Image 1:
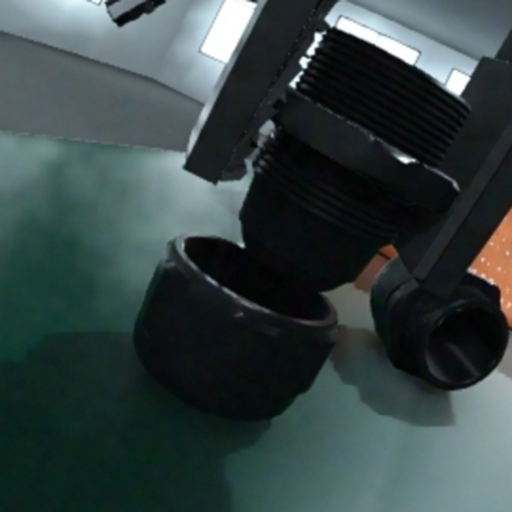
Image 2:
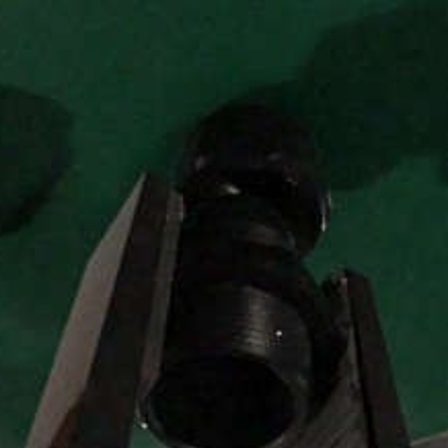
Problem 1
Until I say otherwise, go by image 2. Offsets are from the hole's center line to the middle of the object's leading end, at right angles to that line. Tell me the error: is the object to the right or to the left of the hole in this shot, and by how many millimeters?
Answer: To the left, 2.9 millimeters
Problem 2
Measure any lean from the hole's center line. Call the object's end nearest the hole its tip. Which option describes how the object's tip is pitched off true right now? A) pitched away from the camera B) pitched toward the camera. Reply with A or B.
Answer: A
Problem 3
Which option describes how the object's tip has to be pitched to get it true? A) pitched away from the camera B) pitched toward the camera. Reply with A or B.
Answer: B
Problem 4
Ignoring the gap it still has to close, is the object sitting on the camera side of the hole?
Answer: Yes
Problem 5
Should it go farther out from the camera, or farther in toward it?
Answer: Farther out from the camera, 3.2 mm.
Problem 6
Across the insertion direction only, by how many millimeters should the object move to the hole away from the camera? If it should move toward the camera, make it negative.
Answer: +3.2 mm
